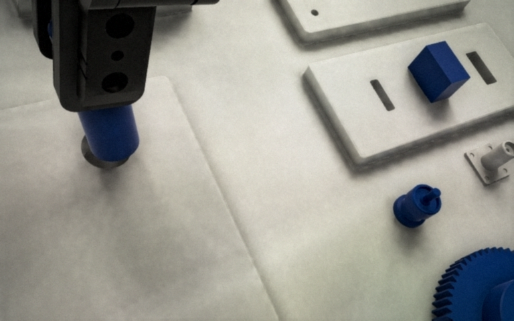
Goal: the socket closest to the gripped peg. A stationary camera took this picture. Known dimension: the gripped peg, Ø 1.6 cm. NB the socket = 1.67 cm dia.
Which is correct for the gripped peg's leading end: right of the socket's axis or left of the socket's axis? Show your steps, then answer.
Leading end at (115, 143), socket at (107, 146)
Gap along the axis ≈ 7.3 mm
Pushed straight in, it lands at (114, 153)
Its miss has a component of 7.7 px right
Scale that way ≈ 3.02 px/mm
Offset = 7.7 / 3.02 = 2.5 mm
Answer: Right
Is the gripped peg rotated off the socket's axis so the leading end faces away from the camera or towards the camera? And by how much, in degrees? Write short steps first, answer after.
Leading end at (115, 143)
10 mm back along its center line: (109, 123)
If it were straight, that would be at (116, 127)
The difference has a component of 4.7 px away from the camera
At about 2.73 px/mm, that's 4.7 / 2.73 = 1.7 mm
Its tail end leans asin(1.7 / 10) = 10° that way, so its leading end points towards the camera
Answer: Towards, 10°
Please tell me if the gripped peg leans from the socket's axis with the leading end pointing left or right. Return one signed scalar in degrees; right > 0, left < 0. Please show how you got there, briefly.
Leading end at (115, 143)
10 mm back along its center line: (109, 123)
If it were straight, that would be at (116, 127)
The difference has a component of 7.2 px left
At about 3.3 px/mm, that's 7.2 / 3.3 = 2.2 mm
Its tail end leans asin(2.2 / 10) = 13° that way, so its leading end points right
Answer: 13
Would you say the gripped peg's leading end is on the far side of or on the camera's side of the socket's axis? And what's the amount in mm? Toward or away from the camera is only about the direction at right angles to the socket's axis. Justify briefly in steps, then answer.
Leading end at (115, 143), socket at (107, 146)
Gap along the axis ≈ 7.3 mm
Pushed straight in, it lands at (114, 153)
Its miss has a component of 6.2 px towards the camera
Scale that way ≈ 2.57 px/mm
Offset = 6.2 / 2.57 = 2.4 mm
Answer: Camera's side, 2.4 mm
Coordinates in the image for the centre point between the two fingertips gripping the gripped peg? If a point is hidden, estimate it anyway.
(88, 52)
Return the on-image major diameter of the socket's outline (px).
51 px
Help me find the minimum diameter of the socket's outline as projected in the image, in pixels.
43 px
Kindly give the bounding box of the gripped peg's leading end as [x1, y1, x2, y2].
[90, 124, 139, 162]
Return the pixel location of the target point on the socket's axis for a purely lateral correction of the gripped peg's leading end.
(107, 136)
